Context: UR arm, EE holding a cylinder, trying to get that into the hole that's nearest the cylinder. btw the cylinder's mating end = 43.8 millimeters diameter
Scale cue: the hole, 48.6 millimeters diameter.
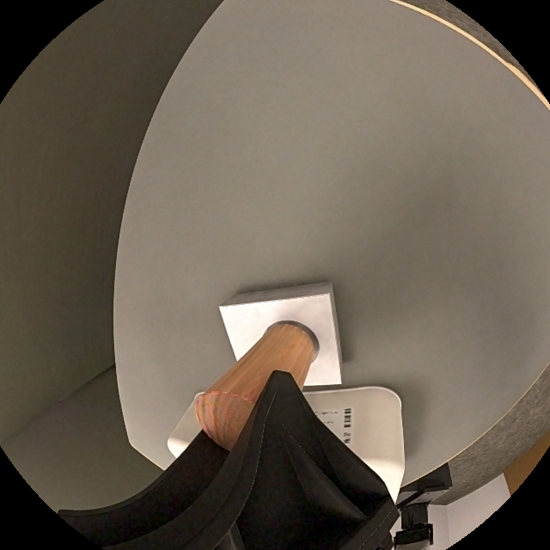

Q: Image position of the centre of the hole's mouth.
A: [290, 346]
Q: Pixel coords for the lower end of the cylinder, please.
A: [287, 349]
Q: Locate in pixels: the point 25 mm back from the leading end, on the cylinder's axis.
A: [278, 364]
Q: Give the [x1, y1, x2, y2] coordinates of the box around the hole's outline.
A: [262, 320, 319, 369]
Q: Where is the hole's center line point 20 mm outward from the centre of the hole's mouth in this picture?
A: [284, 360]
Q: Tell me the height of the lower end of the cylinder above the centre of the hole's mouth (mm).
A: 5.7
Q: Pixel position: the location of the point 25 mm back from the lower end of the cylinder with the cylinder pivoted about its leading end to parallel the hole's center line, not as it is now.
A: [279, 368]
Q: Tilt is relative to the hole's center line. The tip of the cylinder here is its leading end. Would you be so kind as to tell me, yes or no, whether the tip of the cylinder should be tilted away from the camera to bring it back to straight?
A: No
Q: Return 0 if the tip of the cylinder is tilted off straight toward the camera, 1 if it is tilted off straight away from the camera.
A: 1
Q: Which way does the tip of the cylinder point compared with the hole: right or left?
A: Right
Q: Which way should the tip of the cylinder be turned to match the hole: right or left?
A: Left
